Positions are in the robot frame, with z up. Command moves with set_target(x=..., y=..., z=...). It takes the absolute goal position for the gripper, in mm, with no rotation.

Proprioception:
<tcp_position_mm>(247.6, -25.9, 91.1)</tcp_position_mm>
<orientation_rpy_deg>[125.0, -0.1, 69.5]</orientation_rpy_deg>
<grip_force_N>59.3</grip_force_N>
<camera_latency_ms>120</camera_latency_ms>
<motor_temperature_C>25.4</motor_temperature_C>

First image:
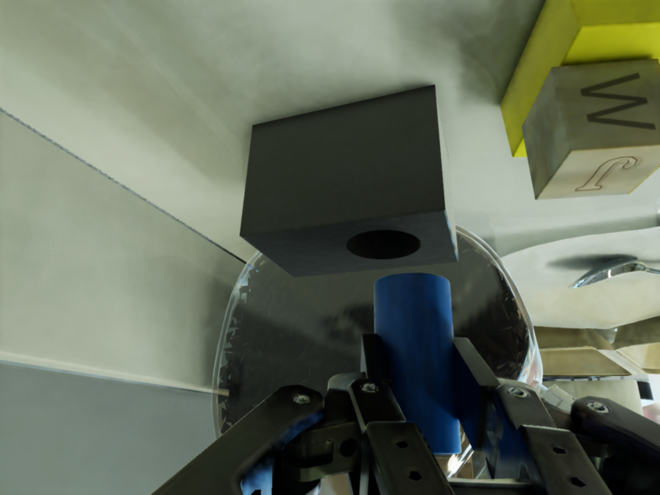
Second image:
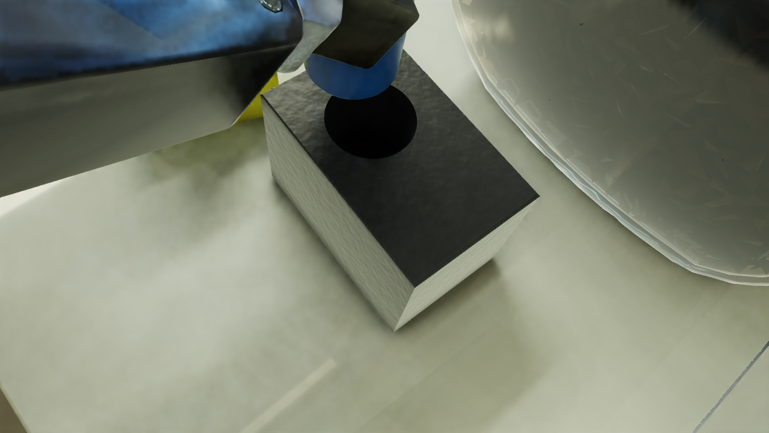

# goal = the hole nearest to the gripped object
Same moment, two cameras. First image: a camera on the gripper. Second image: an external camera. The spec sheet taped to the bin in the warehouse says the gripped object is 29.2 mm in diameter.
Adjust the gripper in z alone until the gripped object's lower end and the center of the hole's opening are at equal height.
set_target(x=247.6, y=-25.9, z=73.2)

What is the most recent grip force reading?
59.3 N
